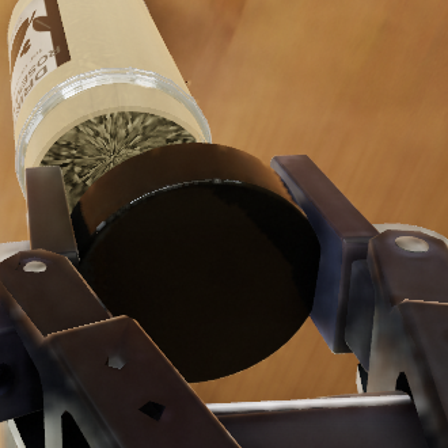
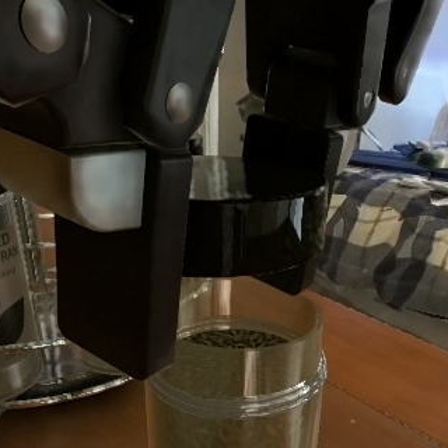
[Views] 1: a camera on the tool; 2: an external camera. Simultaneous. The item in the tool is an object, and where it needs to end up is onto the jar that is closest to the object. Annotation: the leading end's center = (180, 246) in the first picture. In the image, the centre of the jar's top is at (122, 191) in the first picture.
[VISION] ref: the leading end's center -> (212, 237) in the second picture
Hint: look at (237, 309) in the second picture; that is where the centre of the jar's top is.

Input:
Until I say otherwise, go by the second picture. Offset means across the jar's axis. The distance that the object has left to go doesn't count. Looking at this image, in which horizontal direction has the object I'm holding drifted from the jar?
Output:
To the left.
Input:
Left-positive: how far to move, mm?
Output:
-5.5 mm
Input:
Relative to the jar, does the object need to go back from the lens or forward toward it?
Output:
Back from the lens, 5.9 mm.
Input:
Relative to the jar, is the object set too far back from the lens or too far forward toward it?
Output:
Too far forward toward the lens, 5.9 mm.
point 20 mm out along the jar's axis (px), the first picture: (139, 250)
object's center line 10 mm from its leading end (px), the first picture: (193, 281)
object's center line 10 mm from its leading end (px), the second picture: (211, 187)
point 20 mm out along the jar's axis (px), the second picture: (239, 222)
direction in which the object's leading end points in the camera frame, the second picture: [-0.05, 0.89, 0.46]
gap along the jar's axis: 18.2 mm
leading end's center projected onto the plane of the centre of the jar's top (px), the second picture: (212, 320)
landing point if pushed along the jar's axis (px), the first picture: (161, 193)
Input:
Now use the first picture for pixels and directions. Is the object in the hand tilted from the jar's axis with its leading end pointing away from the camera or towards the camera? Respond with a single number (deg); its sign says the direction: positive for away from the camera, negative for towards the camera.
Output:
-1
